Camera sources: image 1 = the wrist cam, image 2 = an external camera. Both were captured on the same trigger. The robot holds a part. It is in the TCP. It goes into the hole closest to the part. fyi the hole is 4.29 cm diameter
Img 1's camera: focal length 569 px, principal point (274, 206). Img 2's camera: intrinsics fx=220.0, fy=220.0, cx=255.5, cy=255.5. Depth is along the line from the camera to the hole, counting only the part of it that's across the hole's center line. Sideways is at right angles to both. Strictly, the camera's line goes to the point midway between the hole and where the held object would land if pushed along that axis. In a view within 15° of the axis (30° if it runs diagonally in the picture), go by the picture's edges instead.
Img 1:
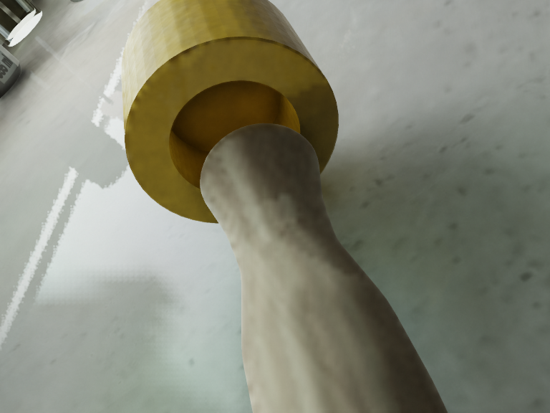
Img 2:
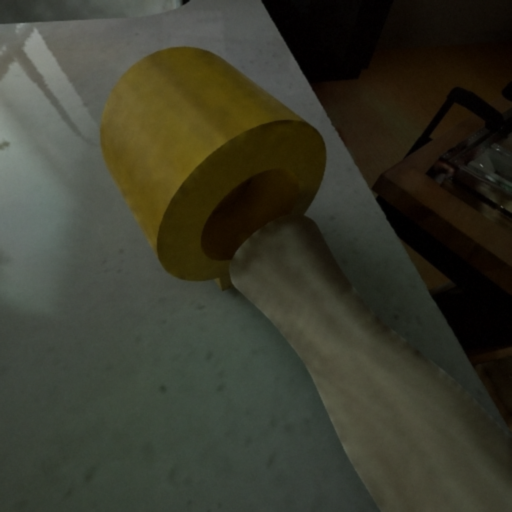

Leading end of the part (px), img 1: (256, 165)
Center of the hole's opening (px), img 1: (236, 141)
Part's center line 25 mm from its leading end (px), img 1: (275, 218)
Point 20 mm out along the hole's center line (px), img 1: (247, 177)
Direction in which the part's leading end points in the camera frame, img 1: [-0.25, -0.66, 0.71]
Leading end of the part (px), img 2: (265, 243)
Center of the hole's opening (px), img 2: (253, 221)
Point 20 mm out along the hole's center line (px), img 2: (287, 261)
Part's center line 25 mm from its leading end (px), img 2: (306, 296)
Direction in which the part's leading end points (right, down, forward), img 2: [-0.56, -0.76, 0.32]
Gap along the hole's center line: 7 mm
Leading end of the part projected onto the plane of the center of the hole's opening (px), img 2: (255, 231)
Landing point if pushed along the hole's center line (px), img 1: (251, 153)
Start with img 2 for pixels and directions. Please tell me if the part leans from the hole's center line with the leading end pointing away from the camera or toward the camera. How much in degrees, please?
3 degrees toward
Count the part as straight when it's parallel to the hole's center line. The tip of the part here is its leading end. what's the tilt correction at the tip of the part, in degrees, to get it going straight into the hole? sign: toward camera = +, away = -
-3°
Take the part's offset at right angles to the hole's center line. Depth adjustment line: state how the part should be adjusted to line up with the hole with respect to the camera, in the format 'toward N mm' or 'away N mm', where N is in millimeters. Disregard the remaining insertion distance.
toward 7 mm
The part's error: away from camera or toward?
Away from the camera.
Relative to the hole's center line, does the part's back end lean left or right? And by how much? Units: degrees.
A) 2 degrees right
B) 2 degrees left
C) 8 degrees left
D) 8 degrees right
B
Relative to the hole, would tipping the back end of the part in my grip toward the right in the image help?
Yes
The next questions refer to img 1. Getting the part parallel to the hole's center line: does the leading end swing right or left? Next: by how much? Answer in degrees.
0 degrees
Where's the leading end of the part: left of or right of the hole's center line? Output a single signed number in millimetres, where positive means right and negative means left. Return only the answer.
4
